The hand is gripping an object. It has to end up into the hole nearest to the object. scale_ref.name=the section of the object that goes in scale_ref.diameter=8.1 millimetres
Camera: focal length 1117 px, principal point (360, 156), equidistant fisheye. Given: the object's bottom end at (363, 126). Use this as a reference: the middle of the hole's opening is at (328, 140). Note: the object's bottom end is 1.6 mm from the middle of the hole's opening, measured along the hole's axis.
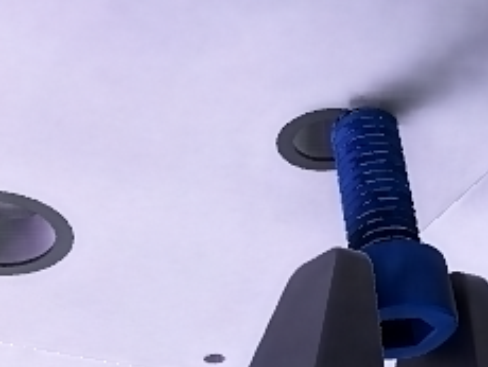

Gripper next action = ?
Move the object 4.5 mm left and 4.3 mm to the far side. Then push it straight in.
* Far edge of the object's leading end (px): (365, 146)
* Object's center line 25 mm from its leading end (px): (395, 307)
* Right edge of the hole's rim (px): (364, 136)
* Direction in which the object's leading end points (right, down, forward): [-0.13, -0.79, 0.60]
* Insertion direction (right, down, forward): [-0.11, -0.81, 0.58]
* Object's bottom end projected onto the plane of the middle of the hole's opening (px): (362, 115)
